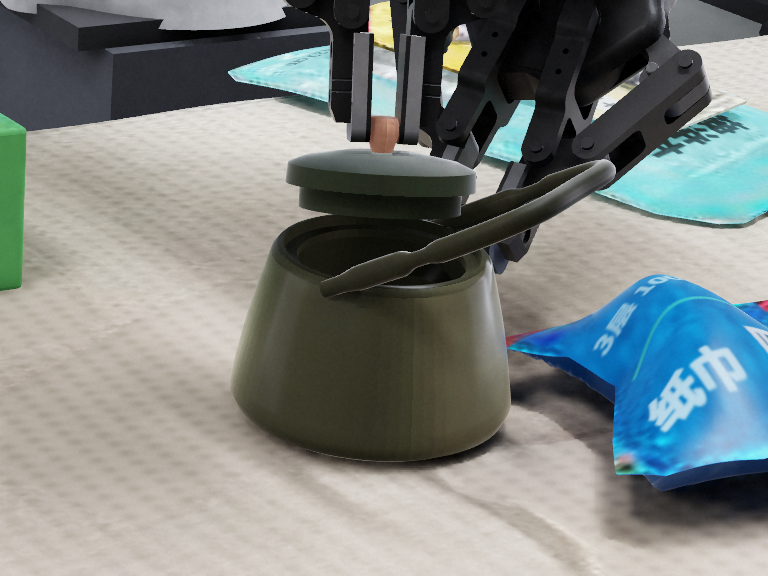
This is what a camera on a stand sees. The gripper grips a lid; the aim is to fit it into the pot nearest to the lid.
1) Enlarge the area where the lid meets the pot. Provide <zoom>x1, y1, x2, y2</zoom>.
<zoom>170, 0, 590, 420</zoom>
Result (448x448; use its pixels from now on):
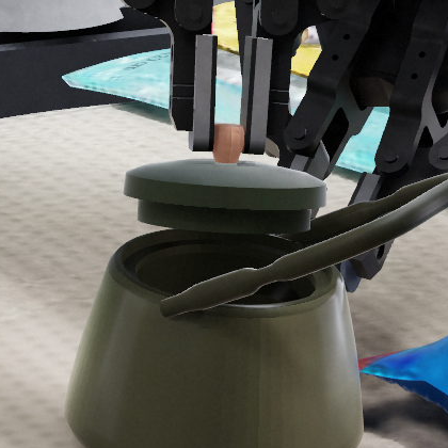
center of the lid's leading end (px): (223, 223)
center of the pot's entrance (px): (227, 265)
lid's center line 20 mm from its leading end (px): (227, 162)
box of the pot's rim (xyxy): [122, 228, 332, 304]
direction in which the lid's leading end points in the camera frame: [-0.06, 0.99, 0.13]
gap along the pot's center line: 13 mm
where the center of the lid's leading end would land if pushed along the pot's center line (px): (220, 260)

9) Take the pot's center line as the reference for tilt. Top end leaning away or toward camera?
away

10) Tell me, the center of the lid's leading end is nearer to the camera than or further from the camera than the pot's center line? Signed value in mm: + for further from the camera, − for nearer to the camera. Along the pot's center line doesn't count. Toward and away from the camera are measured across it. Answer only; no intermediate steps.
4

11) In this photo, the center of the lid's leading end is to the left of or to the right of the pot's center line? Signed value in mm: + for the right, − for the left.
-2
